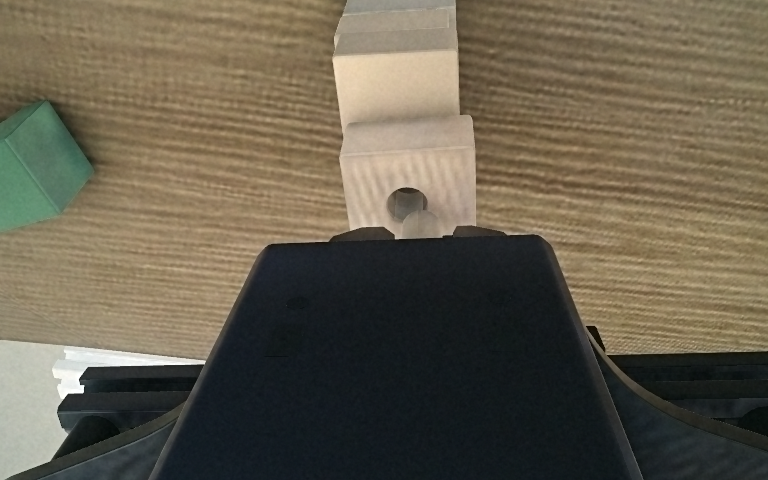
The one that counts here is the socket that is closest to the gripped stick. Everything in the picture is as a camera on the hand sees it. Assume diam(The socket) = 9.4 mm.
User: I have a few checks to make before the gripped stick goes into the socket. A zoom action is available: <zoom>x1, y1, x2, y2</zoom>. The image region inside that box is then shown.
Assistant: <zoom>360, 160, 480, 280</zoom>
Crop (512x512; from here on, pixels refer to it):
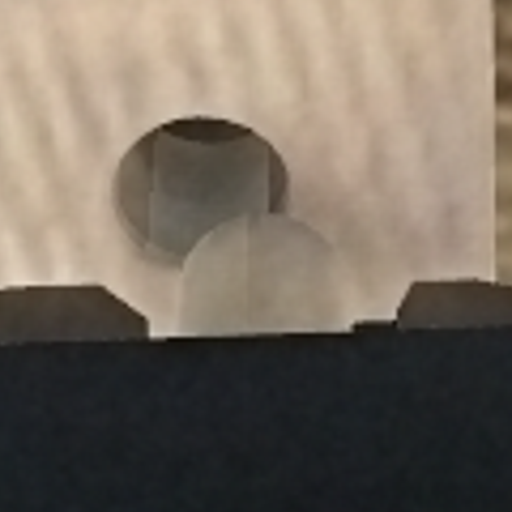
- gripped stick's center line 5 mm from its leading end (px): [262, 323]
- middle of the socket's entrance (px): [202, 196]
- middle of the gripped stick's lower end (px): [263, 290]
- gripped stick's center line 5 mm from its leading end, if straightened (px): [261, 344]
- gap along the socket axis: 3.5 mm

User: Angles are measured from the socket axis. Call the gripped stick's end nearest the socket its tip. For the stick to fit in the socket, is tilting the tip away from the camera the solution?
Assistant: No

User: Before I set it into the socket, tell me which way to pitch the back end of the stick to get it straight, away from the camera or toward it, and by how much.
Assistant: Away from the camera by 15°
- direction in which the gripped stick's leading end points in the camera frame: [0.05, -0.37, 0.93]
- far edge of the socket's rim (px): [199, 269]
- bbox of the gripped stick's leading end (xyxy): [179, 210, 347, 367]

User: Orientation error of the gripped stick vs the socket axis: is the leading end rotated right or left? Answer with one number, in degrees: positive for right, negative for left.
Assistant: 0

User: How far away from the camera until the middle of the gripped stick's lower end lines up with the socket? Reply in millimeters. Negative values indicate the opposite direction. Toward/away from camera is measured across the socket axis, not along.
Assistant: -3.6
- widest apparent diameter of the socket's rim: 176 px
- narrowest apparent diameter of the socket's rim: 145 px
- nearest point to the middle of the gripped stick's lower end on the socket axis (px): [200, 232]
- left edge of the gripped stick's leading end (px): [178, 285]
